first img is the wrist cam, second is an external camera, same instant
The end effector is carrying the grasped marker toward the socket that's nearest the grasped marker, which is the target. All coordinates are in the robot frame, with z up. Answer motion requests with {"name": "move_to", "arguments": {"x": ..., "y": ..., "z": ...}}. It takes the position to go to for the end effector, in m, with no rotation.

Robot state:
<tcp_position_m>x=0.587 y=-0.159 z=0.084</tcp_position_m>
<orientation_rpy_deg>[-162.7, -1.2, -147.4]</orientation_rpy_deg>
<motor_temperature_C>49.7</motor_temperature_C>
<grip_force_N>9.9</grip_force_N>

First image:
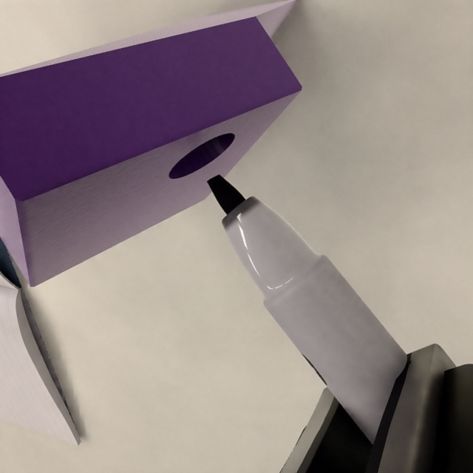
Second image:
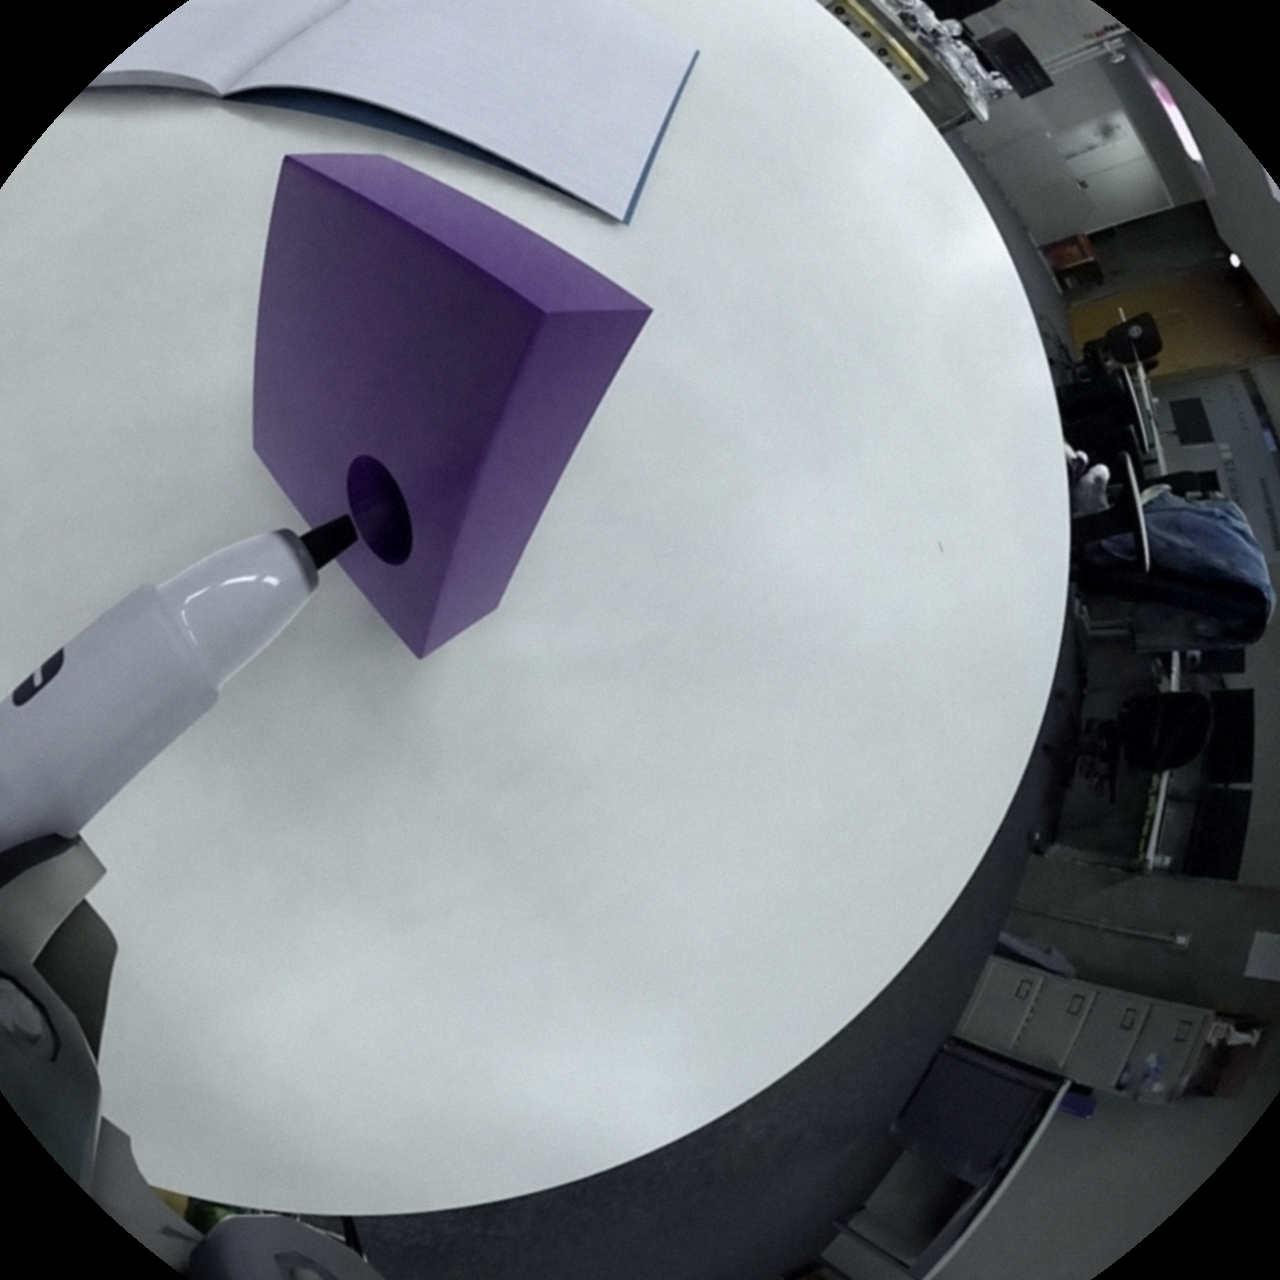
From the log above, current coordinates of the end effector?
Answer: x=0.587 y=-0.159 z=0.084
